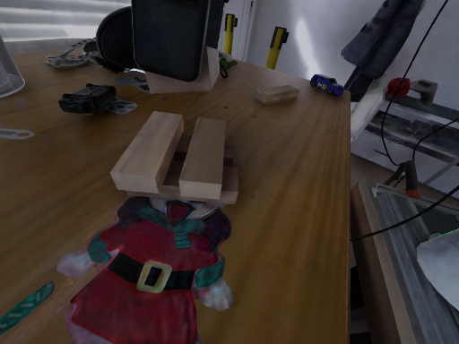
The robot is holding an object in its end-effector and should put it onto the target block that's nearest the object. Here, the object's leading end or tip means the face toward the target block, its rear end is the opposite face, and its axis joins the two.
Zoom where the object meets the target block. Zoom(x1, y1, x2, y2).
zoom(80, 0, 330, 250)
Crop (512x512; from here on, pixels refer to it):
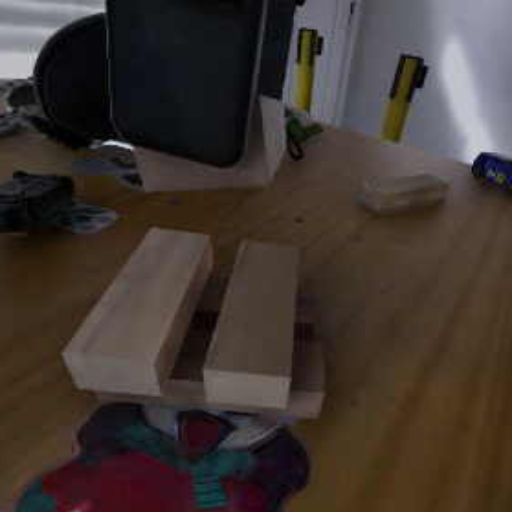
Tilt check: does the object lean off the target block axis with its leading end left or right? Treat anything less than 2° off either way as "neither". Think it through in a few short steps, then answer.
Leading end at [237, 165]
10 mm back along its center line: [231, 123]
If it were straight, that would be at [237, 124]
The difference has a component of 6.3 px left
At about 3.89 px/mm, that's 6.3 / 3.89 = 1.6 mm
Its rear end leans asin(1.6 / 10) = 9° that way, so its leading end points right
Answer: right
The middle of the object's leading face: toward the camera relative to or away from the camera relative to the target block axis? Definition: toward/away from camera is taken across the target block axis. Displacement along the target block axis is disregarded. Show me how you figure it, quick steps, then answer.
Leading end at [237, 165], target block at [261, 294]
Gap along the axis ≈ 40.1 mm
Pushed straight on, it lands at [237, 284]
Its miss has a component of 8.7 px away from the camera
Scale that way ≈ 1.65 px/mm
Offset = 8.7 / 1.65 = 5.3 mm
Answer: away
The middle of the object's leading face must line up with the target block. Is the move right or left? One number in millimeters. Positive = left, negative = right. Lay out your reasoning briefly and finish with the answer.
Leading end at [237, 165], target block at [261, 294]
Gap along the axis ≈ 40.1 mm
Pushed straight on, it lands at [237, 284]
Its miss has a component of 24.2 px left
Scale that way ≈ 2.86 px/mm
Offset = 24.2 / 2.86 = 8.5 mm
Answer: -8.5
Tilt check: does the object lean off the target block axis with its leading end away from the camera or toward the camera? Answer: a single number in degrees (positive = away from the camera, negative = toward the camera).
-12
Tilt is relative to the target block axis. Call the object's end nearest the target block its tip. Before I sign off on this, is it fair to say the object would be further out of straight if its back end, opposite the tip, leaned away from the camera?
Yes
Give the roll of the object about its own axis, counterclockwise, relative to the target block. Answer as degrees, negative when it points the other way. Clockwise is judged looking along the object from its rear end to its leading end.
0
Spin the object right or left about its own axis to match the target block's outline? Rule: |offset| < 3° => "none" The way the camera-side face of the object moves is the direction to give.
none
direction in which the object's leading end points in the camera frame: [0.05, 0.83, 0.56]
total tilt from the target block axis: 15°
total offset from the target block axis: 10.0 mm
